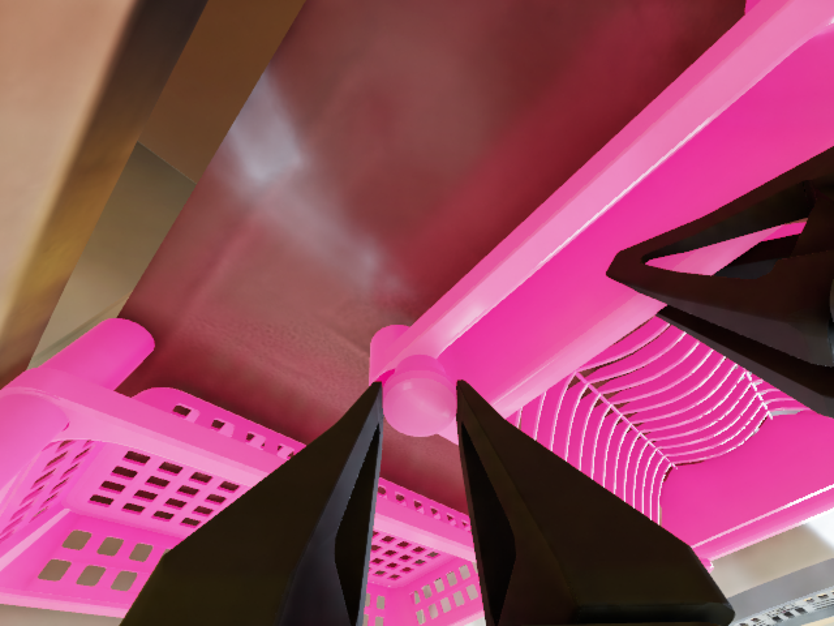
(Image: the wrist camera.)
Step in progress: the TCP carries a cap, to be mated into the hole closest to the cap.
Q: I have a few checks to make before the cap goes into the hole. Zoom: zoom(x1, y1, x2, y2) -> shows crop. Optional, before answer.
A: zoom(320, 300, 500, 480)
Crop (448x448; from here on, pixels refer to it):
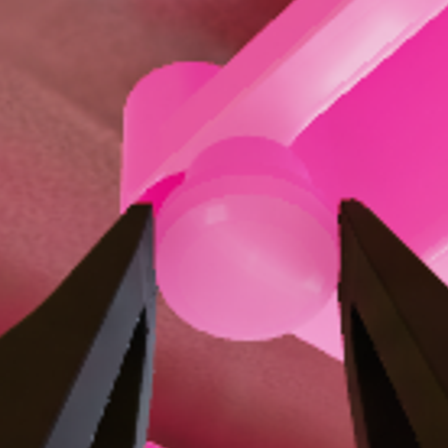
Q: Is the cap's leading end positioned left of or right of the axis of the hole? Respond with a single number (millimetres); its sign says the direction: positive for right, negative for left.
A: 9.3
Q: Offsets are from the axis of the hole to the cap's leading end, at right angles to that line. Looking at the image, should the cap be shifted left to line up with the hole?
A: Yes
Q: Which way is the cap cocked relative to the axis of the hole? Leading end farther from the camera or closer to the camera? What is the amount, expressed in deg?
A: farther, 9 deg
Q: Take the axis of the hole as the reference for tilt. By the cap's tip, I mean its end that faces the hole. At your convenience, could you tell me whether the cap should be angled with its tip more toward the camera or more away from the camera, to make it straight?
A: Toward
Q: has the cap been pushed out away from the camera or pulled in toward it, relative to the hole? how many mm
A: pulled in toward the camera, 10.3 mm
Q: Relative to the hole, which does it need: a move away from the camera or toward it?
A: away
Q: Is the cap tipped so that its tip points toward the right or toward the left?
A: Its tip points toward the right.
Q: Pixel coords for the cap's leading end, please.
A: (247, 191)
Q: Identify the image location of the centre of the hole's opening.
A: (197, 218)
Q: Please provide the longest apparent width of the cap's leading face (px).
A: 129 px
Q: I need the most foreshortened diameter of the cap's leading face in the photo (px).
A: 108 px
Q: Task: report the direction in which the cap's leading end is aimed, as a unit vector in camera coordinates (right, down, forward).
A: [0.01, -0.39, 0.92]
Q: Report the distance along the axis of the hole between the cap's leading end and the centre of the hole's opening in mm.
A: 5.6 mm
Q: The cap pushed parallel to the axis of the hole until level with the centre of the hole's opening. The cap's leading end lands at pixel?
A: (243, 169)
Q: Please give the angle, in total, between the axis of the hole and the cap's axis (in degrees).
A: 11 deg
